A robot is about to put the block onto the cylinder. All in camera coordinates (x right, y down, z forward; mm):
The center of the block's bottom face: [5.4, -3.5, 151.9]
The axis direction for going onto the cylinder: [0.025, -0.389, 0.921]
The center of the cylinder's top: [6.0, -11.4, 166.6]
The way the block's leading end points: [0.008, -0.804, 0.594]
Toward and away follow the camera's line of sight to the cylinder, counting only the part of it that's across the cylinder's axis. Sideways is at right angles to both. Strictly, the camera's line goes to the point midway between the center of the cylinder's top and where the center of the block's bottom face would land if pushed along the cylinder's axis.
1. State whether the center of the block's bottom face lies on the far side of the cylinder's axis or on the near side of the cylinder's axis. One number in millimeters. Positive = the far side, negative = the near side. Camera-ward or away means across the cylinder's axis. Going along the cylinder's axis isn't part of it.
1.5
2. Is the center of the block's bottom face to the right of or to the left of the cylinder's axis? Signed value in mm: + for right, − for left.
-0.2
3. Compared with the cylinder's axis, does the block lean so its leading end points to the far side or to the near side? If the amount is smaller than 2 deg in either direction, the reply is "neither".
Near side
